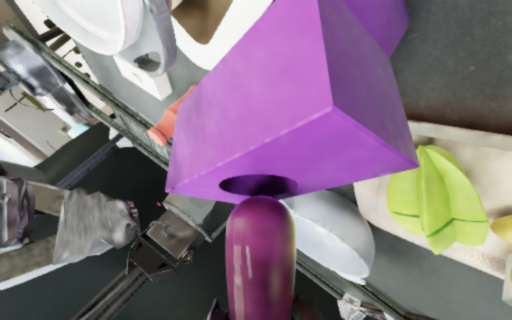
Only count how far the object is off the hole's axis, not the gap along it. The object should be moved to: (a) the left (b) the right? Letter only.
a

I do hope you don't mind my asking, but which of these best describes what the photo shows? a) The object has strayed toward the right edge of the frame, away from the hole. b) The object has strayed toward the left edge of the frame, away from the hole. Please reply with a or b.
a

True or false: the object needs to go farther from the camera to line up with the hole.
False

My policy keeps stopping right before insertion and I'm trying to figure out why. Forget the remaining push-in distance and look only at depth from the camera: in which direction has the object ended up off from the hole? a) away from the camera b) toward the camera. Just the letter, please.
a

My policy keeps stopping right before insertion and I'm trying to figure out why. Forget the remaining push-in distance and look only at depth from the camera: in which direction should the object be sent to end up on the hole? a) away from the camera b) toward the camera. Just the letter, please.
b

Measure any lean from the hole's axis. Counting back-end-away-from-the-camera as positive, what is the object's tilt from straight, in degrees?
-5 degrees

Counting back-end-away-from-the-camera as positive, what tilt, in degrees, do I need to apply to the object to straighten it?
5 degrees

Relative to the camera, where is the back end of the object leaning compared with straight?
Toward the camera
